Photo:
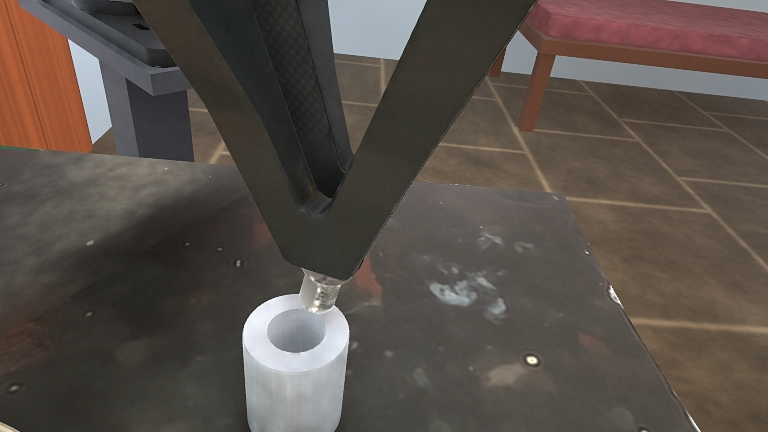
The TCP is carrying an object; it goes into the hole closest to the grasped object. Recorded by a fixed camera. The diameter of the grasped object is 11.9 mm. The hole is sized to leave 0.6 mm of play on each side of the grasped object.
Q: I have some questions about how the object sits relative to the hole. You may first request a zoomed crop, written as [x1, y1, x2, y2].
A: [210, 252, 390, 432]
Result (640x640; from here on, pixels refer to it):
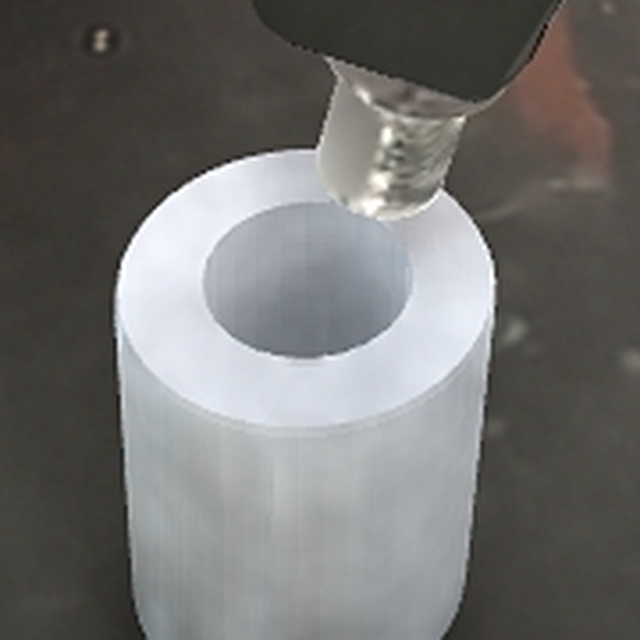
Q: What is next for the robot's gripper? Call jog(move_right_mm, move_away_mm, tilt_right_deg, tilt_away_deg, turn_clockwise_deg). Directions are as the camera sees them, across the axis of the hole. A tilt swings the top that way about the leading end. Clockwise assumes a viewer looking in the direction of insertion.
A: jog(-4.2, -6.0, -10, 4, 0)
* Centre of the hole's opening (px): (308, 276)
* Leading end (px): (378, 172)
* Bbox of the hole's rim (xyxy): [201, 201, 413, 358]
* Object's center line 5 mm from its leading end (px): (394, 120)
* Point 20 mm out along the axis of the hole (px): (314, 32)
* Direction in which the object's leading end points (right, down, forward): [-0.29, 0.76, 0.58]
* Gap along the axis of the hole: 3 mm
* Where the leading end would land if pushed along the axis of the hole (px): (376, 209)
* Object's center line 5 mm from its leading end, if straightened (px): (381, 115)
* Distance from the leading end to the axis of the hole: 7 mm
